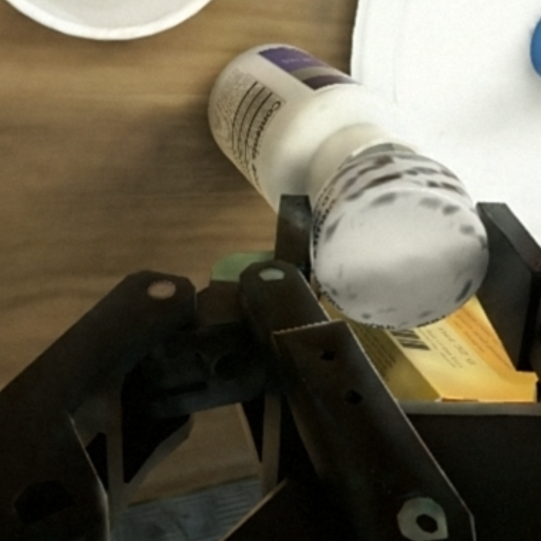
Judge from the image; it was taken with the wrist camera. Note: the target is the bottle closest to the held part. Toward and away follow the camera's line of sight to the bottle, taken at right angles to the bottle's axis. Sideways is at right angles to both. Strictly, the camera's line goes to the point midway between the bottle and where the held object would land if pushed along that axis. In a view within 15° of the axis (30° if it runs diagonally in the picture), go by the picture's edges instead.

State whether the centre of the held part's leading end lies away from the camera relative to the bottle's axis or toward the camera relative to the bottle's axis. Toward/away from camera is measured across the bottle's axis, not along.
Toward
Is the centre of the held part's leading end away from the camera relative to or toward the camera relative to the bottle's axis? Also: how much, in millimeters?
2.1 mm toward
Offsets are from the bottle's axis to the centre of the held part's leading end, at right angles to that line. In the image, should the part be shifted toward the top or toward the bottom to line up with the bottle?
Toward the top
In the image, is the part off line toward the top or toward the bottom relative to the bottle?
Toward the bottom
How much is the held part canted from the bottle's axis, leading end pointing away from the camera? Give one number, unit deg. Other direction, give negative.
+12.9
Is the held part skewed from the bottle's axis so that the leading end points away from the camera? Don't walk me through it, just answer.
Yes
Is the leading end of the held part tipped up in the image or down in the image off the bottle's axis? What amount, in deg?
20.0 deg up
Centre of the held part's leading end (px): [391, 219]
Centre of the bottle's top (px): [380, 195]
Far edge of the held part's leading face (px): [441, 267]
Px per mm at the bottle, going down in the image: 3.9
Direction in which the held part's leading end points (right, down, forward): [0.00, -0.40, 0.92]
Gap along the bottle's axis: 11.3 mm
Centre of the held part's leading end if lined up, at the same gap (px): [403, 214]
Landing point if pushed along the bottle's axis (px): [368, 200]
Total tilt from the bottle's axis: 23.7 deg
